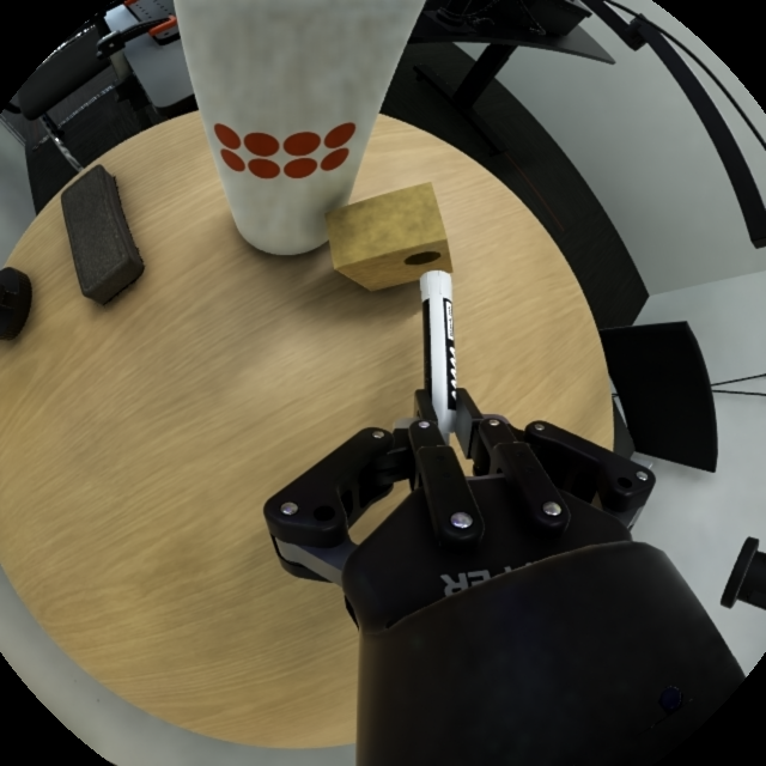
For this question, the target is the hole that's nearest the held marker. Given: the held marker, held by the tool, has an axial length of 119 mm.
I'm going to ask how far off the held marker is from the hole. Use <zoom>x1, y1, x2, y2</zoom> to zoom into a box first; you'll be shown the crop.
<zoom>350, 250, 530, 430</zoom>
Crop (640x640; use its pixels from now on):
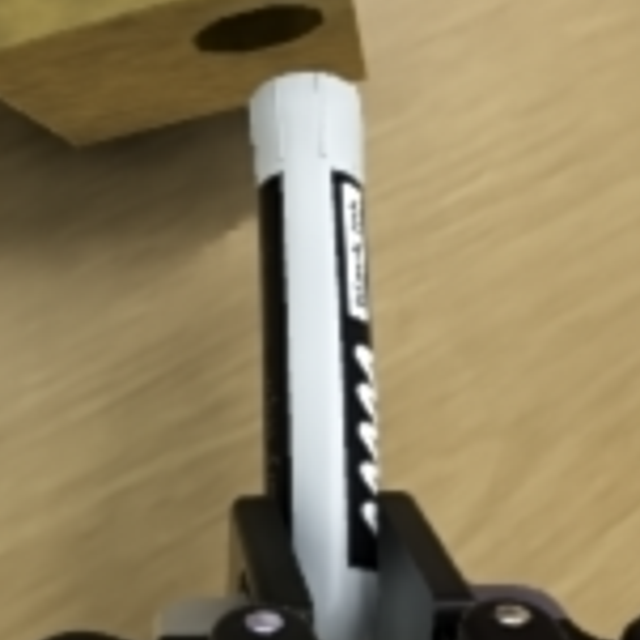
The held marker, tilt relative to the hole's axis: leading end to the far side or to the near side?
far side
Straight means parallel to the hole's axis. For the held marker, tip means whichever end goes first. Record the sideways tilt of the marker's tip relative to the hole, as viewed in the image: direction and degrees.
Right, 8°
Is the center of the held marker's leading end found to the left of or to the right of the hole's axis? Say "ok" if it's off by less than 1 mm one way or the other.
right
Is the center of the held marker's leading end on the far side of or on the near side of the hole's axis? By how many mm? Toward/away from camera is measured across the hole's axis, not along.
Can't tell exactly from this view: somewhere between 0.0 mm and 11.0 mm to the far side. I'd look again from closer, or from another side.
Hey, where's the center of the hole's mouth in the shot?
(258, 30)
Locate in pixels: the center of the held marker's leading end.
(305, 102)
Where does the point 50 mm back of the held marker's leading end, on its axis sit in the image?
(317, 376)
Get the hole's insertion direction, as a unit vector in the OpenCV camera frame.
[-0.19, -0.98, -0.04]
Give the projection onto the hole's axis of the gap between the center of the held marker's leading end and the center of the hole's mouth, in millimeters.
13.1 mm
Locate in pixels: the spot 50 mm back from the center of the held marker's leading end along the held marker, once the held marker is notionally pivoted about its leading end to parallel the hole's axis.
(364, 387)
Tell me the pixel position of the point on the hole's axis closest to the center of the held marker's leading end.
(274, 101)
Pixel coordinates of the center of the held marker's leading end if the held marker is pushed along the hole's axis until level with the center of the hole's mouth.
(288, 31)
